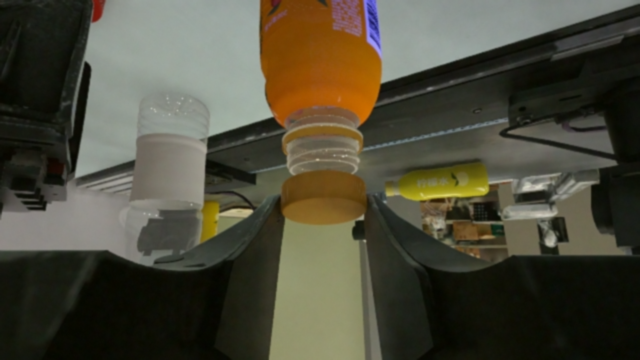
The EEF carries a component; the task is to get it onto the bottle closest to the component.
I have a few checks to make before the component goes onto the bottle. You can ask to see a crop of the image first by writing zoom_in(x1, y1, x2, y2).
zoom_in(230, 100, 380, 250)
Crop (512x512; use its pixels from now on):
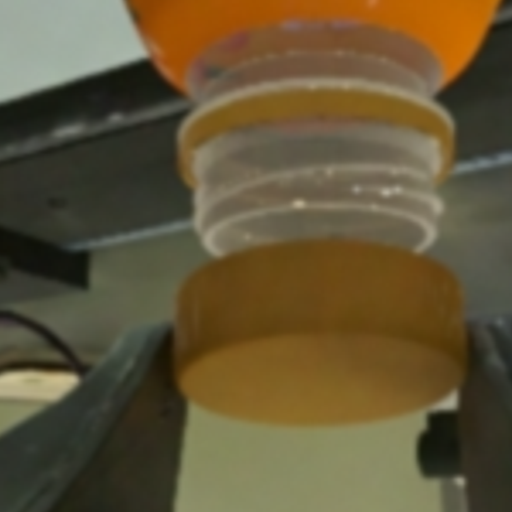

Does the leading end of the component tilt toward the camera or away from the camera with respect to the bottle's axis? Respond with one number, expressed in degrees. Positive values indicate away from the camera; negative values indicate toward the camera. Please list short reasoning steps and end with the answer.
If it were straight, the component would be seen about 78° from end-on
It's seen about 66° from end-on
Its rear end leans 78 - 66 = 12° toward the camera, so its leading end points away from the camera
=> 12

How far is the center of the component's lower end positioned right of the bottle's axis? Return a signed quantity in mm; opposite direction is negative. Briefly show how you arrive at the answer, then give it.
Leading end at (318, 304), bottle at (318, 242)
Gap along the axis ≈ 9.6 mm
Pushed straight on, it lands at (316, 237)
Its miss has a component of 1.8 px left
Scale that way ≈ 7.08 px/mm
Offset = 1.8 / 7.08 = 0.3 mm
=> -0.3
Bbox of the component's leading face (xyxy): [173, 238, 463, 356]
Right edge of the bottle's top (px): (437, 239)
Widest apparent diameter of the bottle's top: 235 px
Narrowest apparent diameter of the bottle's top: 65 px
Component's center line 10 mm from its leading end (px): (320, 373)
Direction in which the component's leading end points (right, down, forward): [-0.02, -0.90, 0.43]
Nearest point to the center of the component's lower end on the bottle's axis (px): (320, 307)
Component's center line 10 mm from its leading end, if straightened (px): (320, 376)
